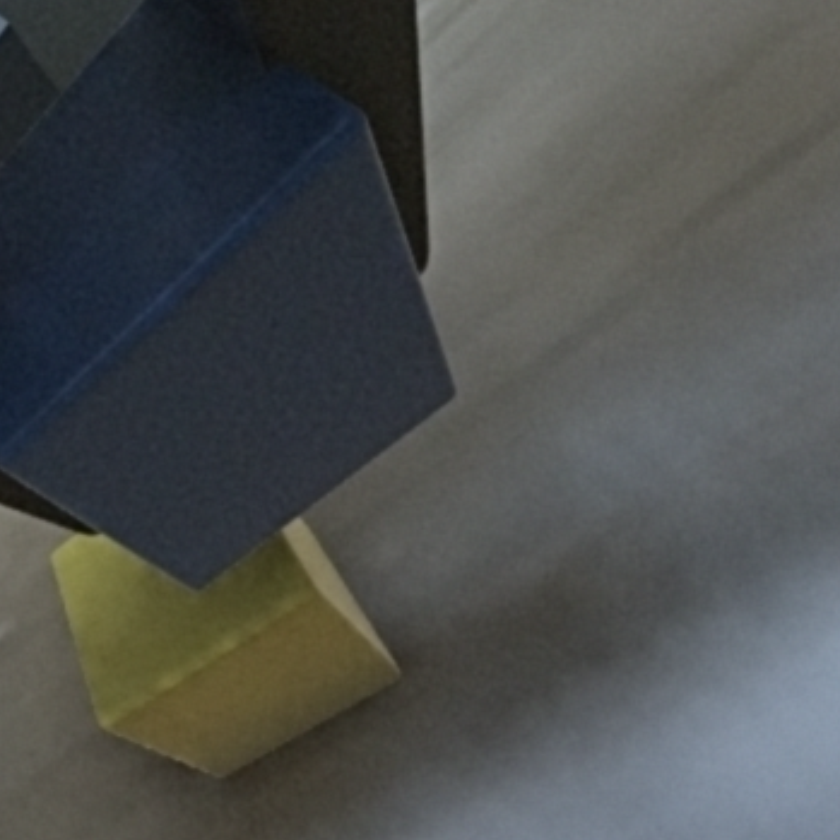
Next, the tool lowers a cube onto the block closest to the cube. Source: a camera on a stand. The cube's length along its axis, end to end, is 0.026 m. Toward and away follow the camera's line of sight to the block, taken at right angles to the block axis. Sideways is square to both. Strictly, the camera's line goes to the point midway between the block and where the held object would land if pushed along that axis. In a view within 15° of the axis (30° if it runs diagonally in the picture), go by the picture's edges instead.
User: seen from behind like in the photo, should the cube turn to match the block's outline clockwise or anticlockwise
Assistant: clockwise
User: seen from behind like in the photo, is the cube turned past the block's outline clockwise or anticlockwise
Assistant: anticlockwise
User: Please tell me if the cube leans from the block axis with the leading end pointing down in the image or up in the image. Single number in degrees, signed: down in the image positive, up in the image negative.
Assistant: -1
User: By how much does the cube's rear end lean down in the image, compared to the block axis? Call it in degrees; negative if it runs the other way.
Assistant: +1
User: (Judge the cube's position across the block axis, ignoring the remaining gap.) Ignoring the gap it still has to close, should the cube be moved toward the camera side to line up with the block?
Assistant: No
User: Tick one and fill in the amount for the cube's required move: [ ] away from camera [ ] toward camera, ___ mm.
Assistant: Away from camera, 5.8 mm
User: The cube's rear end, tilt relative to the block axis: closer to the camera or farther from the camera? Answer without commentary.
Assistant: Closer
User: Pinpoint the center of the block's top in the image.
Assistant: (158, 568)
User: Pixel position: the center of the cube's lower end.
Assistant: (248, 414)
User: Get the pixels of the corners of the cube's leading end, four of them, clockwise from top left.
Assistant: (96, 428), (296, 244), (464, 395), (196, 598)
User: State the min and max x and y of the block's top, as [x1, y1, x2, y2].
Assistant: [45, 418, 318, 732]
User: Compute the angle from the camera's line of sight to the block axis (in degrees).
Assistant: 43°
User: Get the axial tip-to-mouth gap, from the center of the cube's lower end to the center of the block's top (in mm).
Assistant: 11.6 mm
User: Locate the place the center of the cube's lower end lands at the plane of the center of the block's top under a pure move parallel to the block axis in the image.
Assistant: (300, 478)
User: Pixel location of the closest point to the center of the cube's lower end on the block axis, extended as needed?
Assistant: (95, 521)
